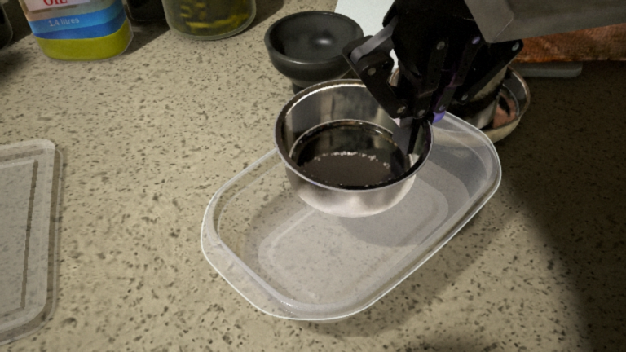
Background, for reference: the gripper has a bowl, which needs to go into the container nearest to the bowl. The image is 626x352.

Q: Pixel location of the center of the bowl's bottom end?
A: (349, 169)
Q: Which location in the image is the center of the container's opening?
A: (356, 183)
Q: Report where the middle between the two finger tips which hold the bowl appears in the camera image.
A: (407, 144)
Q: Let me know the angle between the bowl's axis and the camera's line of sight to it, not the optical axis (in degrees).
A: 40
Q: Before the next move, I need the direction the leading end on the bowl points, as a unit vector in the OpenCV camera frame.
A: [0.00, 0.63, 0.77]
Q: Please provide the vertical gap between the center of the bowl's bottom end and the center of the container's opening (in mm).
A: 8.2
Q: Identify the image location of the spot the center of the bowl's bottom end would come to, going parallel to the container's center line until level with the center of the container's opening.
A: (349, 176)
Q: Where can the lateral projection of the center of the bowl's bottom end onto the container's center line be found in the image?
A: (357, 175)
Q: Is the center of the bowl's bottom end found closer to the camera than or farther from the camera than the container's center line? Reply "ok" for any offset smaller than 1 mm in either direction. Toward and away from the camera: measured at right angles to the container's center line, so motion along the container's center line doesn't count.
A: Farther
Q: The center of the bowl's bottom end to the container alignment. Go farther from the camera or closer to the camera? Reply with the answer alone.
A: Closer
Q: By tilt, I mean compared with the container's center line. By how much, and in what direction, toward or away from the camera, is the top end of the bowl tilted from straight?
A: 6° toward the camera
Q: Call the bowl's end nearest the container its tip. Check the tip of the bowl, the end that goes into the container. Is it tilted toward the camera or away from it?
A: Away from it
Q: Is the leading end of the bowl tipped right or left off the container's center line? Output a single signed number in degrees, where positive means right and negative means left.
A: -3
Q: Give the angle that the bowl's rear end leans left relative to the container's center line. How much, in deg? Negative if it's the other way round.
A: -3
